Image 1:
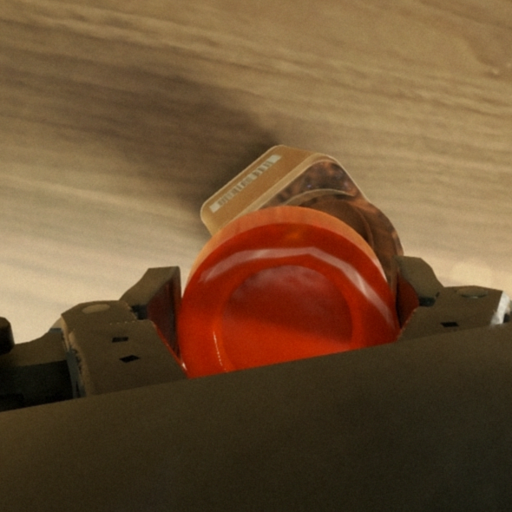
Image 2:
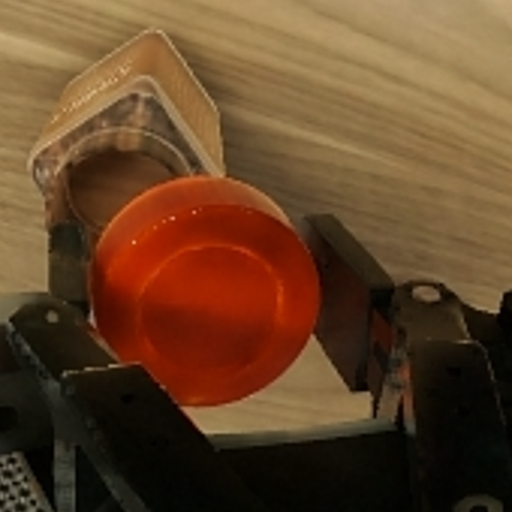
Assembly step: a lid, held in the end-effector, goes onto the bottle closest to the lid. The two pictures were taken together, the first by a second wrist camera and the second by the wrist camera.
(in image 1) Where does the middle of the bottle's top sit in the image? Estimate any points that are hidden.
[334, 265]
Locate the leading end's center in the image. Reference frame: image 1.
[286, 306]
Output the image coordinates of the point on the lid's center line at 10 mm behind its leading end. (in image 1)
[287, 321]
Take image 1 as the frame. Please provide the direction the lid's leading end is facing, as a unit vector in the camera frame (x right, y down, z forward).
[0.00, -0.15, 0.99]
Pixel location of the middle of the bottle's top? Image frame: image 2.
[119, 216]
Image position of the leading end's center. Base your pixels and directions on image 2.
[196, 278]
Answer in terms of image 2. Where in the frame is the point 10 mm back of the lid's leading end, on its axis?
[205, 299]
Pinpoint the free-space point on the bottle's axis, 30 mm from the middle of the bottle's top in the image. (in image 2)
[107, 274]
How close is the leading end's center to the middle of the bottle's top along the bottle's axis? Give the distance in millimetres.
32.8 mm
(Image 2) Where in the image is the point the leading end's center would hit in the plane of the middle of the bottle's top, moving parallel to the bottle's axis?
[196, 214]
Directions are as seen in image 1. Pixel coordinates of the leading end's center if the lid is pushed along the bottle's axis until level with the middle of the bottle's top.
[263, 276]
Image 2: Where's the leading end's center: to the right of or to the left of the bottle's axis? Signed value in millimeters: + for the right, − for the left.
18.6
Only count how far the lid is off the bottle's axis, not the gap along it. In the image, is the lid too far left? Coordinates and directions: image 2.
No
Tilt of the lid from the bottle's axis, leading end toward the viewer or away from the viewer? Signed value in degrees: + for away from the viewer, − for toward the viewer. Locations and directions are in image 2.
4.1
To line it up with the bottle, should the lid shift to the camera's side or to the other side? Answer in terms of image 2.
the other side
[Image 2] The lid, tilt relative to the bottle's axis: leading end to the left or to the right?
Left
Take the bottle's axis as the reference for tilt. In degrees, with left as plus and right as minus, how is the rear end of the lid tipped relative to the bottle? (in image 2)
-9.5°
